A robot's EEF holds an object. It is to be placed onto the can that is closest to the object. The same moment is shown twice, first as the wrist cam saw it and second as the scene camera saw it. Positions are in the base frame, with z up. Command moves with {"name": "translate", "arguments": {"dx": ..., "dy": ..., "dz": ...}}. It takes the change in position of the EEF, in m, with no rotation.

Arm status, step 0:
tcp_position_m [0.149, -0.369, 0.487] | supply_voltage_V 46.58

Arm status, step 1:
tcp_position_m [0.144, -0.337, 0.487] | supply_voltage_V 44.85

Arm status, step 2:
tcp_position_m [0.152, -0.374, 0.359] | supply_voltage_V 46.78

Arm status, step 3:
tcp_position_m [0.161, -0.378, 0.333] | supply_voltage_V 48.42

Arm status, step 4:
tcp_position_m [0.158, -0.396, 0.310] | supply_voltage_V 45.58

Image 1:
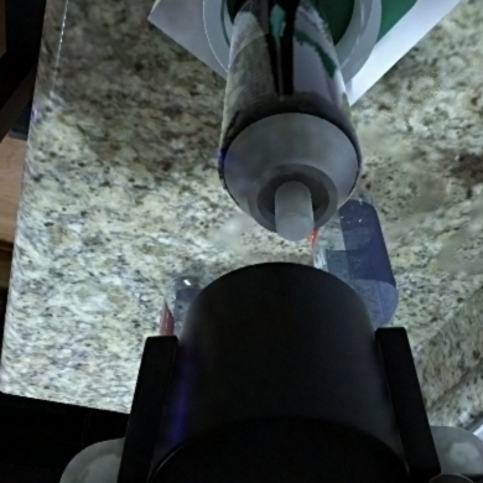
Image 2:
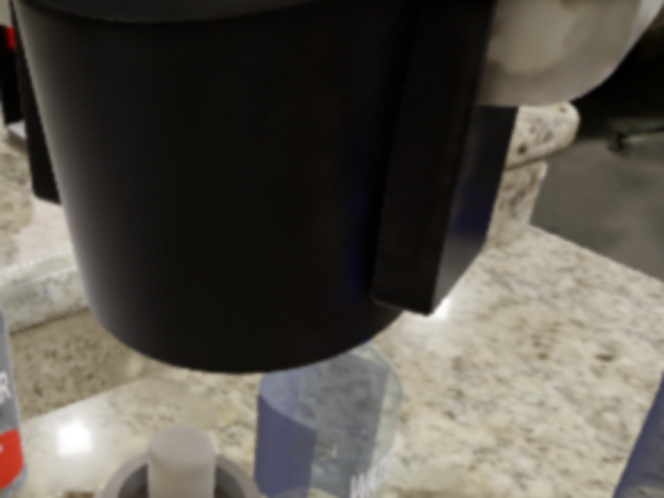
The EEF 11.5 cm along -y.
{"name": "translate", "arguments": {"dx": 0.000, "dy": -0.115, "dz": 0.000}}
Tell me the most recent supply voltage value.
45.58 V
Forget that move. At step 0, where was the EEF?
[0.149, -0.369, 0.487]
